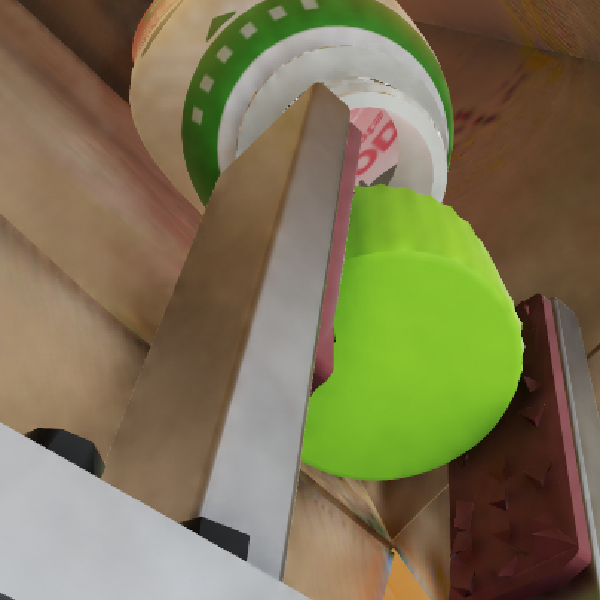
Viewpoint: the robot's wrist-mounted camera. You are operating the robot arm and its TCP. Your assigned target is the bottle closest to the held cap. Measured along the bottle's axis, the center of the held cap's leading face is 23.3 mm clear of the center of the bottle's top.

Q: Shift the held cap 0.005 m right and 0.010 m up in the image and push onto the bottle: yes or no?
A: No. Swing the held cap's rear end 5.6° right and 7.1° up in the image, pivoting on its leading end. Then make that move, and guide it straight on.
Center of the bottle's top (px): (365, 179)
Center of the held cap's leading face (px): (369, 304)
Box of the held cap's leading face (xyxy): [241, 183, 492, 408]
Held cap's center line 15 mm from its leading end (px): (388, 369)
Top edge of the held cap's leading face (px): (372, 183)
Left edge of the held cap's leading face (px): (241, 308)
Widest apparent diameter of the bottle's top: 174 px
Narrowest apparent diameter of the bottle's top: 161 px
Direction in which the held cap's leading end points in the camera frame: [-0.12, -0.51, 0.85]
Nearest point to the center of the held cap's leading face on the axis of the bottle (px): (410, 224)
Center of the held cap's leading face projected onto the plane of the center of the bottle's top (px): (332, 247)
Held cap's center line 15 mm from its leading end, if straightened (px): (401, 353)
